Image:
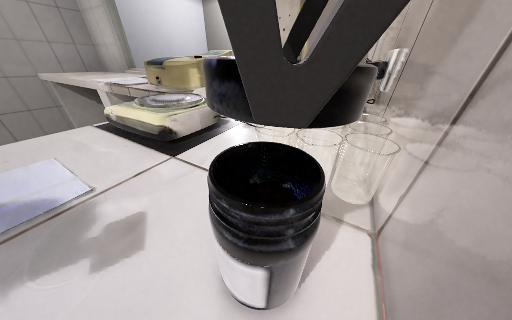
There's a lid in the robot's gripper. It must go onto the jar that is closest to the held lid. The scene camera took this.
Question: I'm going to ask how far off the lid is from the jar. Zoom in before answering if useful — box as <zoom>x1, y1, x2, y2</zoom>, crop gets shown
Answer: <zoom>70, 0, 360, 290</zoom>
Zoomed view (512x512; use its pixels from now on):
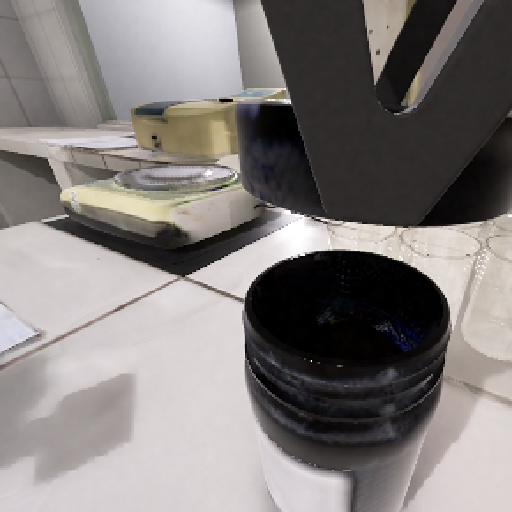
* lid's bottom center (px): [371, 183]
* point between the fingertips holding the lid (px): [354, 180]
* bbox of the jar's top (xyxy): [244, 248, 451, 367]
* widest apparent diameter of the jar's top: 208 px
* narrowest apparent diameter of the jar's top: 117 px
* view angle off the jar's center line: 57°

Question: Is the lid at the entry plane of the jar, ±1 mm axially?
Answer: no
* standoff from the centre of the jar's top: 28.4 mm
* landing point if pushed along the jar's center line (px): [362, 278]

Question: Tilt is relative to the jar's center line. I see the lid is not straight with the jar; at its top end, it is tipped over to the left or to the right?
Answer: It is tipped to the right.

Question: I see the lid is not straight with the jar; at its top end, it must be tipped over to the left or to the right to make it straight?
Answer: It must be tipped to the left.

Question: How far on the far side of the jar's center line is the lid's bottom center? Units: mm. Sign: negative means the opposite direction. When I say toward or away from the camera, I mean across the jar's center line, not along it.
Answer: 7.7

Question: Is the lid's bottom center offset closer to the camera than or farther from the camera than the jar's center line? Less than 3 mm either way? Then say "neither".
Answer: farther

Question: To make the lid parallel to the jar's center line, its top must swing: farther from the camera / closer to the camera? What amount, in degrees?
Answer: 0°
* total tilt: 2°
